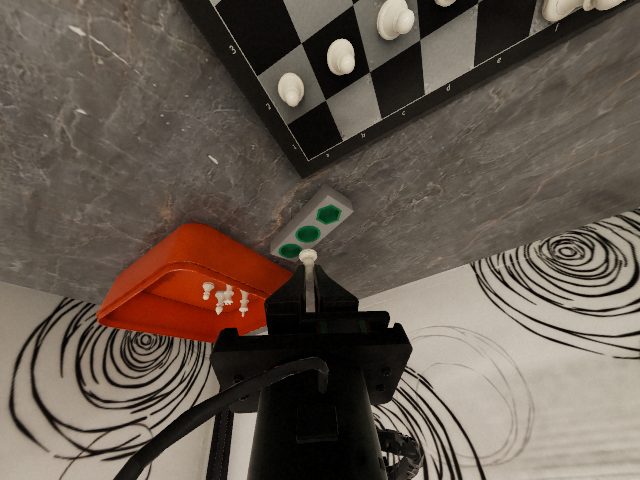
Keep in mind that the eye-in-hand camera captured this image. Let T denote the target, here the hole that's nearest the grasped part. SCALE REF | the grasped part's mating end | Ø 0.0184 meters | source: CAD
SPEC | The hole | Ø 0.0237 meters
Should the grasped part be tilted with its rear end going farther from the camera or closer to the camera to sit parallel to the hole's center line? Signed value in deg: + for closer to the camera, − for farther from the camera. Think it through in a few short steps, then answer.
Leading end at [307, 253]
30 mm back along its center line: [310, 279]
If it were straight, that would be at [310, 278]
The difference has a component of 0.3 px farther from the camera
At about 0.53 px/mm, that's 0.3 / 0.53 = 0.6 mm
Its rear end leans asin(0.6 / 30) = 1° that way, so its leading end points closer to the camera
=> 1
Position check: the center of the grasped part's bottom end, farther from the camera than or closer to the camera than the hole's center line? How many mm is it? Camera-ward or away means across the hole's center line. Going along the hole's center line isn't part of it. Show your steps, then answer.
Leading end at [307, 253], hole at [308, 234]
Gap along the axis ≈ 30.7 mm
Pushed straight in, it lands at [305, 231]
Its miss has a component of 3.1 px closer to the camera
Scale that way ≈ 0.59 px/mm
Offset = 3.1 / 0.59 = 5.3 mm
=> closer, 5.3 mm
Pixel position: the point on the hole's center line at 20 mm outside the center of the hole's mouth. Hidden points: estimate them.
[309, 248]
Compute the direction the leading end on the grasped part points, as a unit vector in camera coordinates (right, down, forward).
[-0.11, -0.77, 0.63]
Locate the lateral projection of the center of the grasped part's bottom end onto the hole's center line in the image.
[310, 256]
